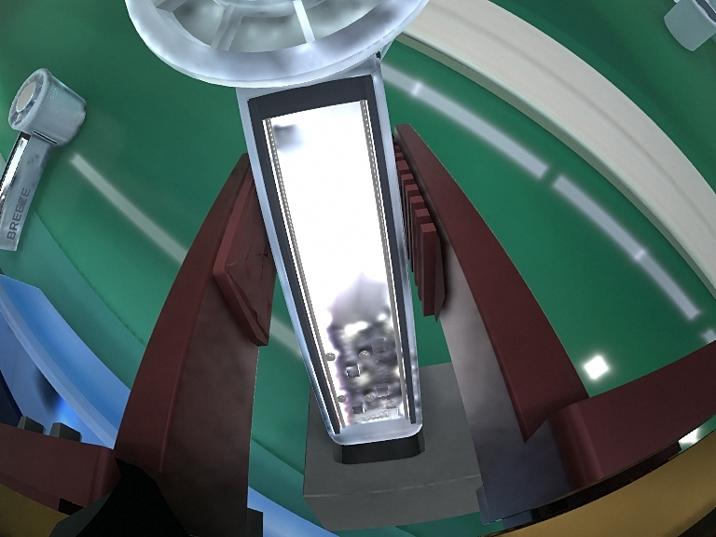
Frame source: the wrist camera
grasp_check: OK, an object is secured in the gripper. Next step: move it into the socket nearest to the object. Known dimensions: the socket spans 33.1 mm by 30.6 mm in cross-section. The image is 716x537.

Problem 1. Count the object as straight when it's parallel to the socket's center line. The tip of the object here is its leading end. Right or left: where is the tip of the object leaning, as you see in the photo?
right

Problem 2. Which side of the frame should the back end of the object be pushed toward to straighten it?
Right

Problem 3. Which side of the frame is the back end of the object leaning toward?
Left

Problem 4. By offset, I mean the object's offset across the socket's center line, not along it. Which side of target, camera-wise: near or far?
Far.

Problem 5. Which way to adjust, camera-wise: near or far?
Near.

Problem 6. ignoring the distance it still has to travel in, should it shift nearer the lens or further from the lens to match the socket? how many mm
nearer the lens, 3.3 mm

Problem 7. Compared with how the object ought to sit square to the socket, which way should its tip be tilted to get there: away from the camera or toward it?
Away from the camera
